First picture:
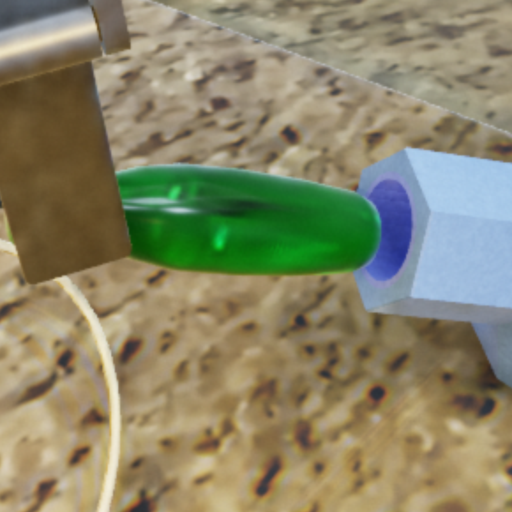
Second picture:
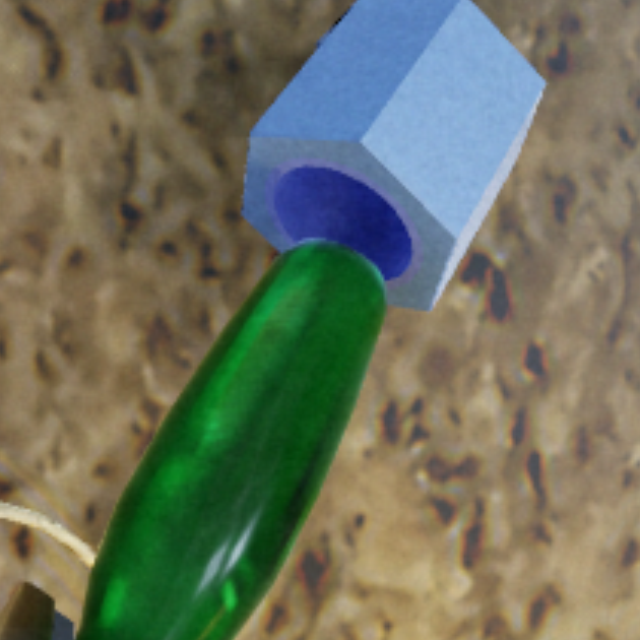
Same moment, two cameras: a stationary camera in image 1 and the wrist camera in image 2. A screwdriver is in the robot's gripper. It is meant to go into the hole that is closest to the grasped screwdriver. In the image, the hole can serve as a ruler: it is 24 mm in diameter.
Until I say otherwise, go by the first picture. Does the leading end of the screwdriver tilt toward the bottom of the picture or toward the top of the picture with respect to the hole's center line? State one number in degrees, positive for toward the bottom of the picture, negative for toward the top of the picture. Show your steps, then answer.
Leading end at x=367, y=233
50 mm back along its center line: x=175, y=216
If it were straight, that would be at x=168, y=208
The difference has a component of 6.1 px toward the bottom of the picture
At about 4.65 px/mm, that's 6.1 / 4.65 = 1.3 mm
Its rear end leans asin(1.3 / 50) = 1° that way, so its leading end points toward the top of the picture
So: -1
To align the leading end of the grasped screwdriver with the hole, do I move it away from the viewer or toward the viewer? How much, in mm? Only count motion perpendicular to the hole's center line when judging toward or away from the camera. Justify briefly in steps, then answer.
The first picture: leading end at x=367, y=233, hole at x=385, y=229
The second picture: leading end at x=340, y=266, hole at x=341, y=226
Let g be the gap along the axis, d the offset away from the first picture's camera, and s the offset downward in the first picture
s ≈ 1.5 mm
In the first picture it looks 4.0 mm out along the axis: 0.86 g + 0.5 d = 4.0
In the second picture it looks 3.3 mm across the axis (right is positive): -0.89 d + 0.46 s = 3.3
Solving: g = 6.4 mm, d = -2.9 mm
So: away, 2.9 mm
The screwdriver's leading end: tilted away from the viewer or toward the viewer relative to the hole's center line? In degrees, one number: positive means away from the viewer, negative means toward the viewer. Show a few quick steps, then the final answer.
Leading end at x=367, y=233
50 mm back along its center line: x=175, y=216
If it were straight, that would be at x=168, y=208
The difference has a component of 7.8 px toward the viewer
At about 1.69 px/mm, that's 7.8 / 1.69 = 4.6 mm
Its rear end leans asin(4.6 / 50) = 5° that way, so its leading end points away from the viewer
So: 5
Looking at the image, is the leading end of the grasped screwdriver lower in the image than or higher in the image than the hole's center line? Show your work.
Leading end at x=367, y=233, hole at x=385, y=229
Gap along the axis ≈ 6.3 mm
Pushed straight in, it lands at x=390, y=236
Its miss has a component of 6.3 px toward the bottom of the picture
Scale that way ≈ 4.29 px/mm
Offset = 6.3 / 4.29 = 1.5 mm
So: lower
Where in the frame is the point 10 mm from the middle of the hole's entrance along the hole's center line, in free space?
x=347, y=225
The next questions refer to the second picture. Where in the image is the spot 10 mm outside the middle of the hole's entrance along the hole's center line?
x=310, y=271
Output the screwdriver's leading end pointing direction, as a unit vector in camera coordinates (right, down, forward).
[0.42, -0.70, 0.57]
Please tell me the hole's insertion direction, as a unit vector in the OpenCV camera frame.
[0.50, -0.66, 0.55]
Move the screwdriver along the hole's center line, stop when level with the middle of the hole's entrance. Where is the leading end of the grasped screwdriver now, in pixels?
x=359, y=238
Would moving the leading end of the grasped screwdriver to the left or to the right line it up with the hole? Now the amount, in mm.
left, 3.3 mm
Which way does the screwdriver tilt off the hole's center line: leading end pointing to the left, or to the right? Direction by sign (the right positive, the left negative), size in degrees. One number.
-5
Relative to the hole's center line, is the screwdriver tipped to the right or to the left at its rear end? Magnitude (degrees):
right, 5 deg
